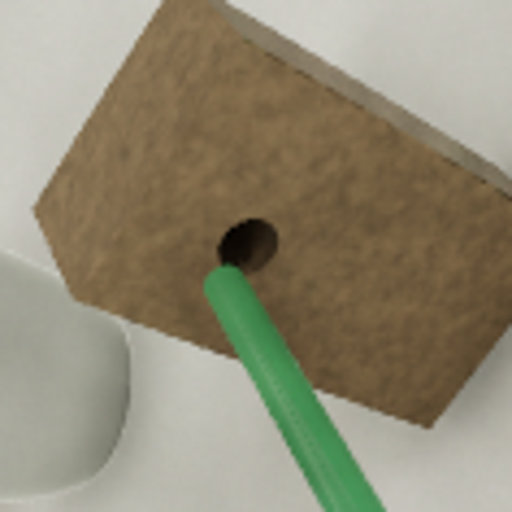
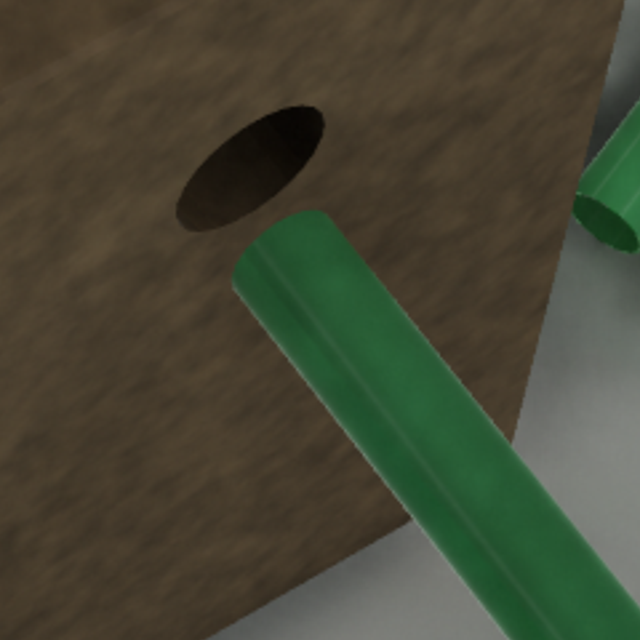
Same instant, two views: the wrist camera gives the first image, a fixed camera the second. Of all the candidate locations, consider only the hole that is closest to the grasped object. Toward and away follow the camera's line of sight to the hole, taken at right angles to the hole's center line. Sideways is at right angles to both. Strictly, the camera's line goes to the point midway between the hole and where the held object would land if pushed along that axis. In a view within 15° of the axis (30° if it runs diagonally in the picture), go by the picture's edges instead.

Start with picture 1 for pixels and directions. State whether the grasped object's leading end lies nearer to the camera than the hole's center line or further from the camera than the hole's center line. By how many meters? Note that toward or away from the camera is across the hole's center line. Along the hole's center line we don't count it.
0.0038 m nearer

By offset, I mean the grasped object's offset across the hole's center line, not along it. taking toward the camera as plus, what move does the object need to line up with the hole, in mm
-3.8 mm

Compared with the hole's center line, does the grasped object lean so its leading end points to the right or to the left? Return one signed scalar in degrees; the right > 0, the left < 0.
+2

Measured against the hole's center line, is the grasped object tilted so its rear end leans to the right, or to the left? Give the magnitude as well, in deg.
2° left

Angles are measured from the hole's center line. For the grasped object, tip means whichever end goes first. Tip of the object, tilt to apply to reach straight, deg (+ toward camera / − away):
2°

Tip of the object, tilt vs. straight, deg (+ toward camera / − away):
-2°
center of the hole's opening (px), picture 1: (248, 247)
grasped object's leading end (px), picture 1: (224, 284)
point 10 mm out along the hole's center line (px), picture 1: (270, 277)
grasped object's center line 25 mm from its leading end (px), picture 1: (275, 373)
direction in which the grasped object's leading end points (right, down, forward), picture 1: [-0.37, -0.52, 0.78]
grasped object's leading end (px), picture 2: (280, 252)
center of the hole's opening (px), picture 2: (250, 169)
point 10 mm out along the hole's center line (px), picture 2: (341, 285)
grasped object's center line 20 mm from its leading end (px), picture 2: (469, 490)
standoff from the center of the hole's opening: 0.0090 m
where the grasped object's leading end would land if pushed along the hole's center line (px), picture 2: (197, 146)
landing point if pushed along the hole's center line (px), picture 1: (205, 255)
